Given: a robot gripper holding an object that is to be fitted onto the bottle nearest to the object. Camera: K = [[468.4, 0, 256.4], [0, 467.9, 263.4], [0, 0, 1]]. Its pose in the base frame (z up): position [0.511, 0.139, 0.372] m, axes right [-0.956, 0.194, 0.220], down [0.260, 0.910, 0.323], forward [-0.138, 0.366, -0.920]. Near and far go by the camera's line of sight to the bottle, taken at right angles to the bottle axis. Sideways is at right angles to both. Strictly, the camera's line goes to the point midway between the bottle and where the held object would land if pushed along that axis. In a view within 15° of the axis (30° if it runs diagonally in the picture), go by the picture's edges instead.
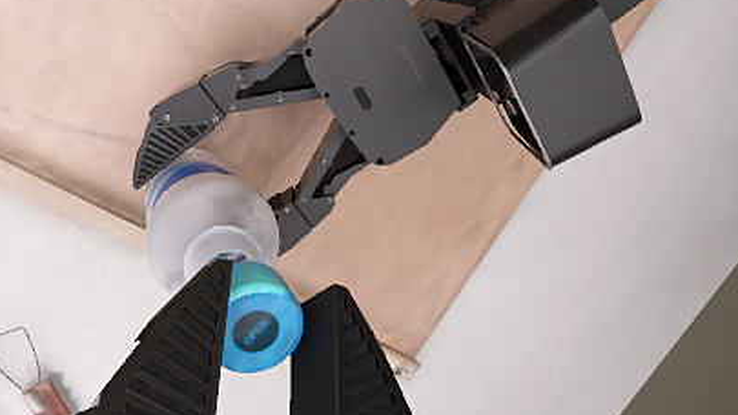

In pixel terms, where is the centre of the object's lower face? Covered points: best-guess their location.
(243, 305)
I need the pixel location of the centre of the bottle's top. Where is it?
(230, 278)
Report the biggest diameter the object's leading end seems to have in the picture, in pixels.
96
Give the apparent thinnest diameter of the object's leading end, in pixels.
83
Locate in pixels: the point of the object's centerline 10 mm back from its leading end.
(250, 320)
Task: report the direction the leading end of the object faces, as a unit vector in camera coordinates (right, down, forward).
[-0.25, -0.38, 0.89]
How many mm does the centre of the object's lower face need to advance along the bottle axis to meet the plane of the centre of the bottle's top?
30.2 mm
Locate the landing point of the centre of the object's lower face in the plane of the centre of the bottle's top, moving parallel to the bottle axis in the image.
(227, 273)
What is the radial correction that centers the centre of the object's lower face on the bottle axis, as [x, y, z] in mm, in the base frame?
[-0.5, 2.6, 0.0]
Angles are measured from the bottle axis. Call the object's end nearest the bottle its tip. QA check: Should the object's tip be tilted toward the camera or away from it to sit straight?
The tip should be tilted 4° away from the camera.
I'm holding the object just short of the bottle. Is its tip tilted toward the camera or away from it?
Toward the camera.
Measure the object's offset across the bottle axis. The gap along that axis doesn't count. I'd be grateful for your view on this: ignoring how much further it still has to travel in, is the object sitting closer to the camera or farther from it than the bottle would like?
closer
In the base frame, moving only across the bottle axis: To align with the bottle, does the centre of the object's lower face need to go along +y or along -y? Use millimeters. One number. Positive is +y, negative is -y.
+2.6
